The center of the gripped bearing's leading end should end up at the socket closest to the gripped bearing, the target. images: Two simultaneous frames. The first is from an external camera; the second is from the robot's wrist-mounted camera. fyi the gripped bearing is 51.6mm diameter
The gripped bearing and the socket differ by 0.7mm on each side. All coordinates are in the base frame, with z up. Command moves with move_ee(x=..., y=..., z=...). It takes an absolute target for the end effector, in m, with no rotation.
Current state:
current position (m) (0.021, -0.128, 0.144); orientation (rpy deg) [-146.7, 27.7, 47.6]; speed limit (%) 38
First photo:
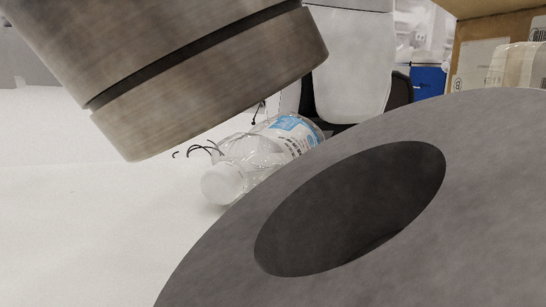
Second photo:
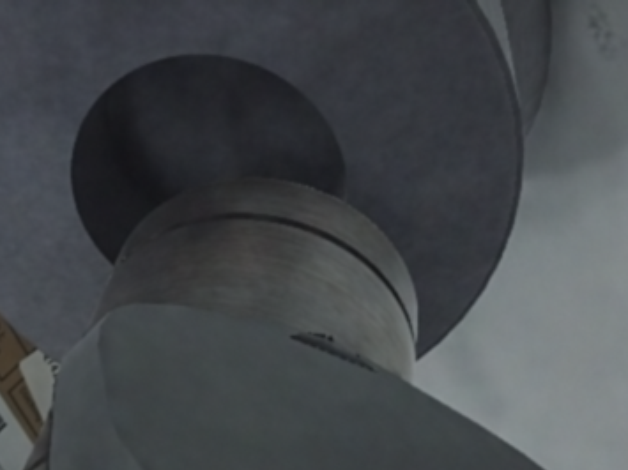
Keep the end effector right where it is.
move_ee(x=0.021, y=-0.128, z=0.144)
